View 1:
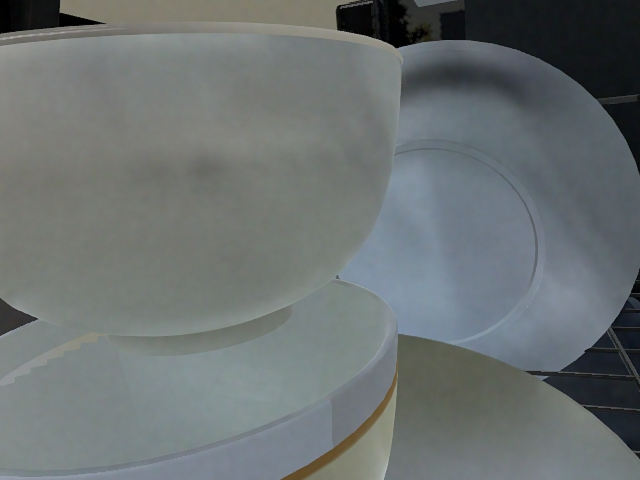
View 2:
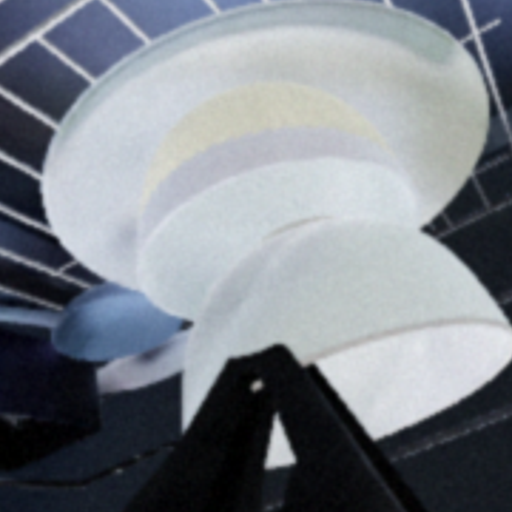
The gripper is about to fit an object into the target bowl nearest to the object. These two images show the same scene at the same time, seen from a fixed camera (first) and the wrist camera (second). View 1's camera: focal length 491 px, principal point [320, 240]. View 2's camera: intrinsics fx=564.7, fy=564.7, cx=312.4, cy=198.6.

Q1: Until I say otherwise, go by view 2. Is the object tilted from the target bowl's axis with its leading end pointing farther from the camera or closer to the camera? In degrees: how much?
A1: 0.5 degrees farther
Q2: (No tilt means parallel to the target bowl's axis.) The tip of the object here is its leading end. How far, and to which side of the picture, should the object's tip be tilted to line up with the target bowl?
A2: 1.9° to the right
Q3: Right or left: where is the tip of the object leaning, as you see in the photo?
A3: left
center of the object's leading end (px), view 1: [203, 318]
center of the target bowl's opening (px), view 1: [180, 335]
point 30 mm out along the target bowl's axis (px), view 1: [161, 224]
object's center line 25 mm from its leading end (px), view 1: [191, 228]
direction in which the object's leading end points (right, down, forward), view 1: [0.09, 0.98, 0.18]
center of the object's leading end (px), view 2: [305, 253]
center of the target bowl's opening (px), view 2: [286, 252]
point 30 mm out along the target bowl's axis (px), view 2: [305, 321]
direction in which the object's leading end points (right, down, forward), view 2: [-0.29, -0.77, 0.57]
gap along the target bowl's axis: 2.2 mm
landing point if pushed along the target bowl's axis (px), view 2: [304, 248]
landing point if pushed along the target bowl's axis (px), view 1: [205, 326]
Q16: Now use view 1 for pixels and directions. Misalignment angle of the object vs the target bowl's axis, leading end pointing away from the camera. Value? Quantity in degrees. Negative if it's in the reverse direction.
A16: -1.4
